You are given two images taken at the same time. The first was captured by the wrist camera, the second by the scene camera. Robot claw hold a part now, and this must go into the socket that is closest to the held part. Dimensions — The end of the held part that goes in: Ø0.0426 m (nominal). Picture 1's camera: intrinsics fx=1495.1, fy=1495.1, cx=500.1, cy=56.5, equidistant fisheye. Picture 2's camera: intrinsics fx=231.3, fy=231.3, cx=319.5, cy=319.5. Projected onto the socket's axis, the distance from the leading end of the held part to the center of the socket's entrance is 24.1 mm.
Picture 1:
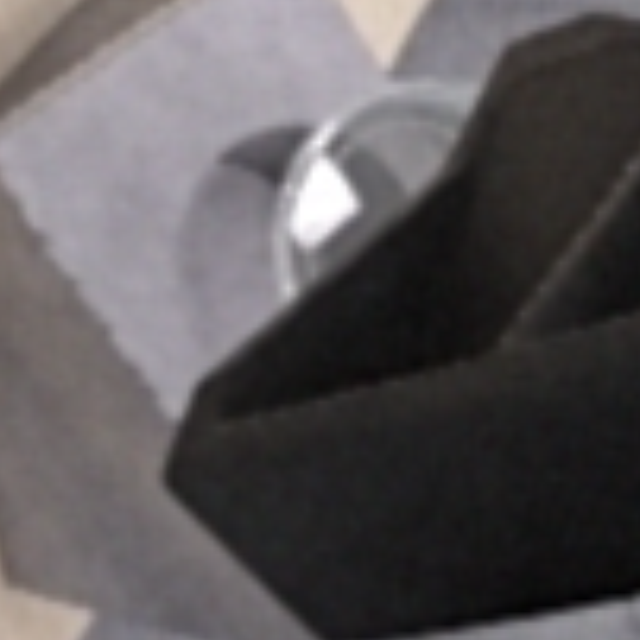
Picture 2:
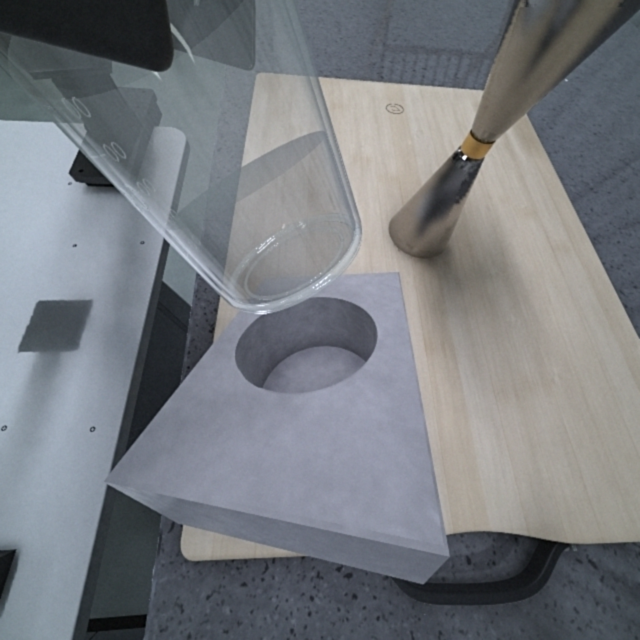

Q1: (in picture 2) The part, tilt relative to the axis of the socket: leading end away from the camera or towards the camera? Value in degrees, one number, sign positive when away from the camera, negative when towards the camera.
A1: 6
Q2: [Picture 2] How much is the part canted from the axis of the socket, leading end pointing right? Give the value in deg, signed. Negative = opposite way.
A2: 17
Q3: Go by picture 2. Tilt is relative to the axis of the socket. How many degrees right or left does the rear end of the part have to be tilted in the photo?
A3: 17° right.
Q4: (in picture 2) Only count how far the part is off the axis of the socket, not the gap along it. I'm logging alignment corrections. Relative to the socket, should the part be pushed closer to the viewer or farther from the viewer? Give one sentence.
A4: It should be pushed closer to the viewer.
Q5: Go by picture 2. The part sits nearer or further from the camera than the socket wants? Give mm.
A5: Further, 3 mm.
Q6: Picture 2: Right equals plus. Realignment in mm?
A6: -1 mm
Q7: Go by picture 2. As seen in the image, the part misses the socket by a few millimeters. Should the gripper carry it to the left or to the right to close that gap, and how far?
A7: To the left, 1 mm
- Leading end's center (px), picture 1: (401, 233)
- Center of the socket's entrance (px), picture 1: (315, 278)
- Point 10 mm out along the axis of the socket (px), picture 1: (355, 269)
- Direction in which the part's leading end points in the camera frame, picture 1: [-0.61, -0.04, 0.79]
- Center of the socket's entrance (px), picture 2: (305, 333)
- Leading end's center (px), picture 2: (293, 262)
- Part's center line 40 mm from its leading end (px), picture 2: (184, 77)
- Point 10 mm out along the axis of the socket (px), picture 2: (299, 309)
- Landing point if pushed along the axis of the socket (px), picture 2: (307, 327)
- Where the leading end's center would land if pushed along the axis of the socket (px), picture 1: (302, 259)
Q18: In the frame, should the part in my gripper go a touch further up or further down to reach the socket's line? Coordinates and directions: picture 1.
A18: down
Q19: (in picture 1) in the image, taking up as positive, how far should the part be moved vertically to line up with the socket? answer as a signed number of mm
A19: -3 mm
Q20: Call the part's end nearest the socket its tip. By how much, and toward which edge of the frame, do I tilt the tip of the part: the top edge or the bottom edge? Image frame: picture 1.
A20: 16° toward the bottom edge
